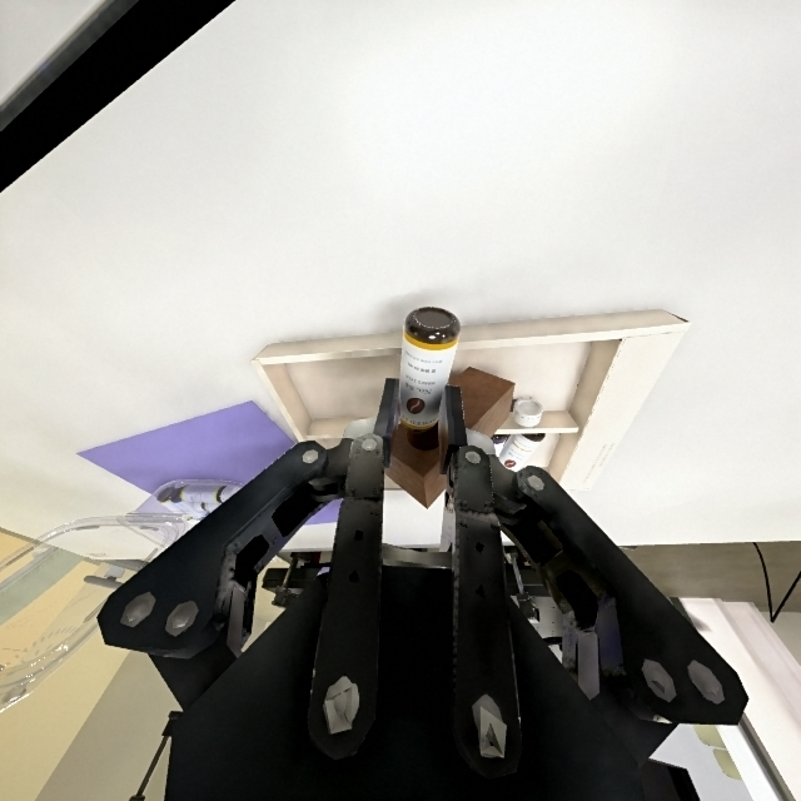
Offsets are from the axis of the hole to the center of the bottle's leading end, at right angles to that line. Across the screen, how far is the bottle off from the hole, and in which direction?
5.1 mm to the left
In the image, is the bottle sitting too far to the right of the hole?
No
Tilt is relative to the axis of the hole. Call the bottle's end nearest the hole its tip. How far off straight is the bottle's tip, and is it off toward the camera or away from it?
7°, away from the camera
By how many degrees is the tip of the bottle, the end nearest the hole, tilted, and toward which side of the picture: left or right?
10° to the left
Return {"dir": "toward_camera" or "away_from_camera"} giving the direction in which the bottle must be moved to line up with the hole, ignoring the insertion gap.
{"dir": "toward_camera"}
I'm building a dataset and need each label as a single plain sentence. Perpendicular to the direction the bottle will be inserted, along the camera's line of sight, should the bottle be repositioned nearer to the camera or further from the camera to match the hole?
It should be repositioned nearer to the camera.
